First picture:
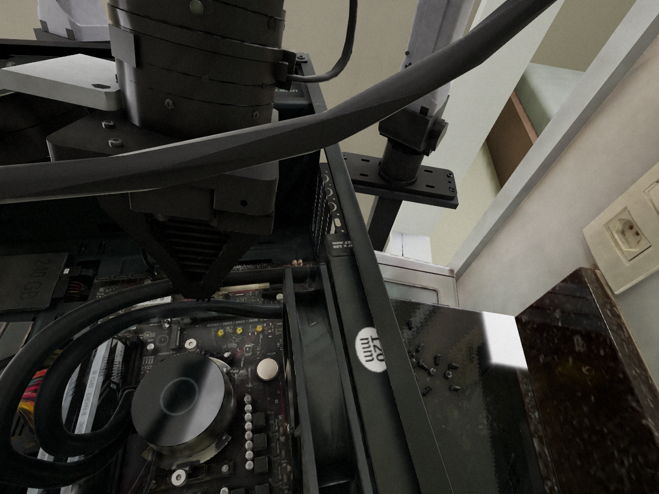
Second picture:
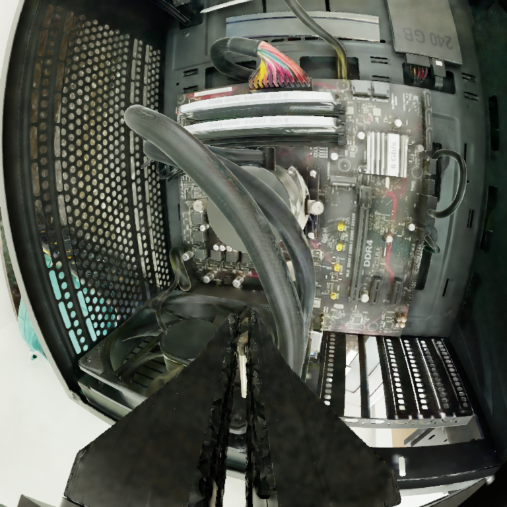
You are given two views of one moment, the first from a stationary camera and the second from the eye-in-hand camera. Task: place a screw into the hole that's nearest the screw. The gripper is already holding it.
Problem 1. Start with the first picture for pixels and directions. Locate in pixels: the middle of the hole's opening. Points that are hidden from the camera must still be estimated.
x=284, y=278
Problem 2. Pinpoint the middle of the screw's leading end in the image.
x=269, y=285
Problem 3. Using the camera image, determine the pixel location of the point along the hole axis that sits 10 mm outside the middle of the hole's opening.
x=267, y=280
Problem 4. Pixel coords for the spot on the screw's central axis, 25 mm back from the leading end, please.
x=227, y=289
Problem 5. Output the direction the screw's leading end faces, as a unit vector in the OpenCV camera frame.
[0.98, -0.08, 0.20]
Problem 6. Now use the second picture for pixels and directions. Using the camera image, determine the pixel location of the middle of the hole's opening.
x=236, y=418
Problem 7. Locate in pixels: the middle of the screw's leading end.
x=245, y=396
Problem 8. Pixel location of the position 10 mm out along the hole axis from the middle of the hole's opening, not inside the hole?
x=235, y=406
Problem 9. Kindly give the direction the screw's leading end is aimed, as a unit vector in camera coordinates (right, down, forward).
[0.02, 0.95, 0.32]
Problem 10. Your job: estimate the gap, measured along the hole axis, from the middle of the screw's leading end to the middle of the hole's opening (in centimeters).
0.89 cm
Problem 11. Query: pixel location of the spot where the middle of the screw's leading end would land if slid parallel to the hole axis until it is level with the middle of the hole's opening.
x=245, y=406
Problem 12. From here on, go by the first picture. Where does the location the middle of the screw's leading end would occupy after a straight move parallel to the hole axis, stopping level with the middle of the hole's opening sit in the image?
x=284, y=283
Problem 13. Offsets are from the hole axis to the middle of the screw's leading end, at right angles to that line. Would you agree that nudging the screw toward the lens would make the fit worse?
No
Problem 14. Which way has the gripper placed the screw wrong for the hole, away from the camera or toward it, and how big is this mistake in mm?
Away from the camera, 8.1 mm.
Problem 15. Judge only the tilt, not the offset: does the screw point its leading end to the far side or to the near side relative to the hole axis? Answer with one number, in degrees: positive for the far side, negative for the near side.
0
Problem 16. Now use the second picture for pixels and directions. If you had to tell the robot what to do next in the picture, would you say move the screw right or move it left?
I'd say move it left.
